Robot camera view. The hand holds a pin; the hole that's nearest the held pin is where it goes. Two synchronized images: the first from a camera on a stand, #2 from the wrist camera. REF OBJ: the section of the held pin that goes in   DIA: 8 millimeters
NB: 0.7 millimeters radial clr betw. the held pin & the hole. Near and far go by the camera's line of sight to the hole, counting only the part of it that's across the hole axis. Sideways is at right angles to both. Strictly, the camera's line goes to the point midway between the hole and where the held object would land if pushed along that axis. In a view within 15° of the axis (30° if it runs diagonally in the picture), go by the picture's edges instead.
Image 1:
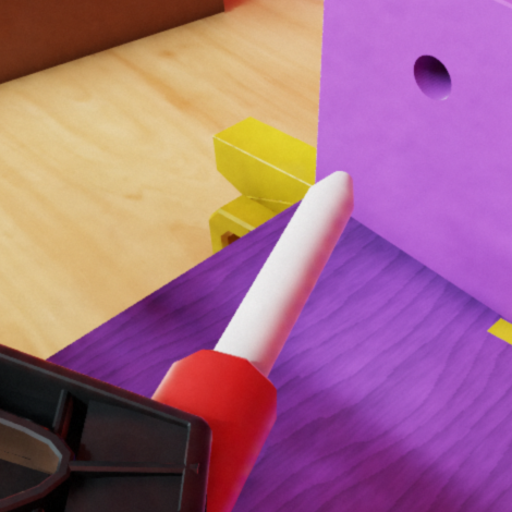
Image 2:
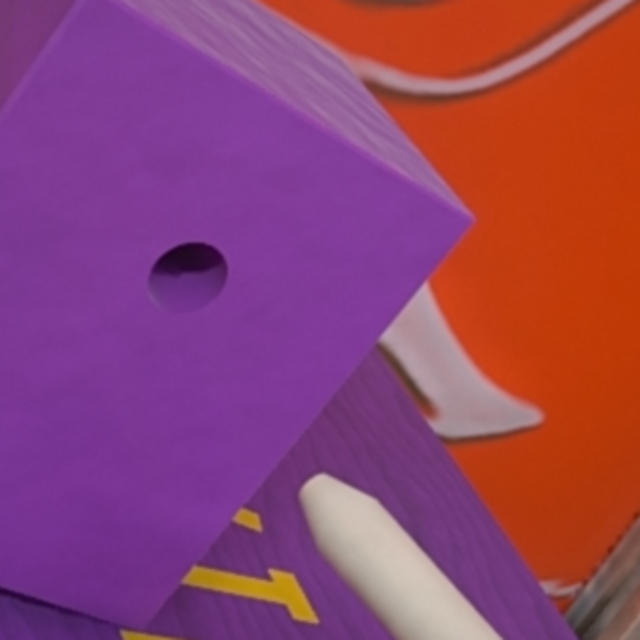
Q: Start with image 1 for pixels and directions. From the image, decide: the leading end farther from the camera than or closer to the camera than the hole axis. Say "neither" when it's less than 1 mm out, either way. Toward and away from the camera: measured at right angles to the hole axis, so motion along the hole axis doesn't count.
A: Closer

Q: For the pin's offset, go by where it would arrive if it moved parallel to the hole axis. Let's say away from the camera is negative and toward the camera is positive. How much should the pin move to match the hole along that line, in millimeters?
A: -2 mm

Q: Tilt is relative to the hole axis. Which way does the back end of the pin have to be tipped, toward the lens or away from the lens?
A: Away from the lens

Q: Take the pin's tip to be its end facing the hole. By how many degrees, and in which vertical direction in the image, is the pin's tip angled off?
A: 19° up

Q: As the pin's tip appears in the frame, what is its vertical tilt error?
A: Tip tilted up
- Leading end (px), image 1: (343, 179)
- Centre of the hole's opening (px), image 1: (432, 77)
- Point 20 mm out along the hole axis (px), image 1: (359, 120)
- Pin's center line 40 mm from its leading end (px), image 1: (240, 363)
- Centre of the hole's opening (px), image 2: (187, 278)
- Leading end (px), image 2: (311, 484)
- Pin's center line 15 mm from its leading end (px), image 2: (403, 588)
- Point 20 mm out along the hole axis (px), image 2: (248, 380)
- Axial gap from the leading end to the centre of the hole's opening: 31 mm
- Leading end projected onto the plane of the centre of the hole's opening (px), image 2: (215, 322)
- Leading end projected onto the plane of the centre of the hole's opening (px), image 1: (457, 106)

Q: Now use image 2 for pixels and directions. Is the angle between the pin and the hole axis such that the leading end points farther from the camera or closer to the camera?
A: Closer

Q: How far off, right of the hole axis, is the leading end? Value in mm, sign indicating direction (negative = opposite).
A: 0
